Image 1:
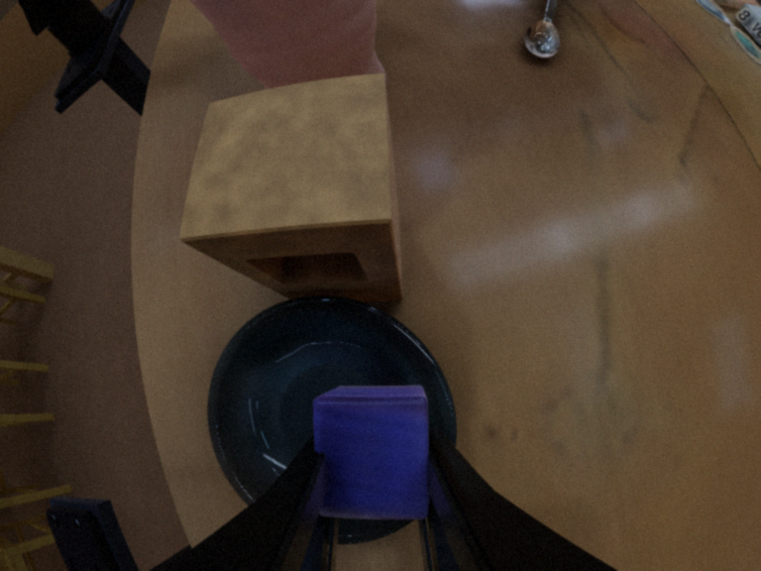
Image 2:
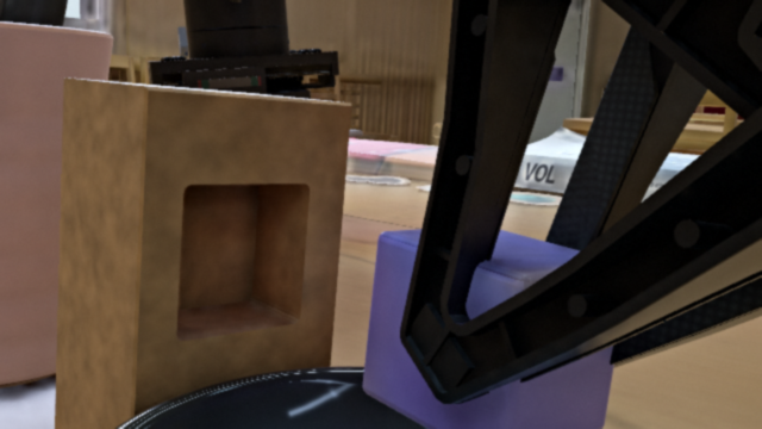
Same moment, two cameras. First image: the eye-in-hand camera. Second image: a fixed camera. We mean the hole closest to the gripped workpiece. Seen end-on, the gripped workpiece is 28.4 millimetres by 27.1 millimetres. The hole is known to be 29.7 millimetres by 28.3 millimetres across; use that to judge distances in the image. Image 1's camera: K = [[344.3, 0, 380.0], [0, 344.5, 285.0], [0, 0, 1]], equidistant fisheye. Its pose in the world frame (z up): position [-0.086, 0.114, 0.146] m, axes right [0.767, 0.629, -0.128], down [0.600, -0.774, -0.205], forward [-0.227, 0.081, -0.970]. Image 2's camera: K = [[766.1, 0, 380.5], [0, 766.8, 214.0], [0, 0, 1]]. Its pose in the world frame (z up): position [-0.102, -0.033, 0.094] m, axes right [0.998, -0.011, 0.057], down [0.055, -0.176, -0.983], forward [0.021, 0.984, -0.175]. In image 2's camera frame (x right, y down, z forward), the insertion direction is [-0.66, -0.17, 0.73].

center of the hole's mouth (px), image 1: [312, 271]
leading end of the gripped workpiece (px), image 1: [374, 390]
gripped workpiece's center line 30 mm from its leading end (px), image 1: [377, 493]
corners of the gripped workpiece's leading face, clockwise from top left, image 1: [310, 397], [336, 385], [423, 384], [428, 397]
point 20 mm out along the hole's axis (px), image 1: [311, 343]
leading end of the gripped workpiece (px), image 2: [423, 304]
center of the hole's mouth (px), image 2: [246, 259]
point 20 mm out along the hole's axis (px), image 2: [306, 283]
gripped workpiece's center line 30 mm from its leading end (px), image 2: [562, 359]
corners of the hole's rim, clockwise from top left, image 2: [184, 184], [310, 183], [299, 323], [176, 342]
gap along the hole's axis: 33 mm
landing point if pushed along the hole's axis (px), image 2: [313, 264]
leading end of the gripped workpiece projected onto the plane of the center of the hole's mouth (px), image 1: [372, 270]
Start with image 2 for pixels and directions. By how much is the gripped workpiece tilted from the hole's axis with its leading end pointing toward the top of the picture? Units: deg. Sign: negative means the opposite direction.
1
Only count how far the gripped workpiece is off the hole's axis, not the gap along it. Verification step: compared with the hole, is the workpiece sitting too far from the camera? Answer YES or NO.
YES
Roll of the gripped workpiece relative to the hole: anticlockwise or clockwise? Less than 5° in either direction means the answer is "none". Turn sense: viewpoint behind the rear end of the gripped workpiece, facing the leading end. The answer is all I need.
none
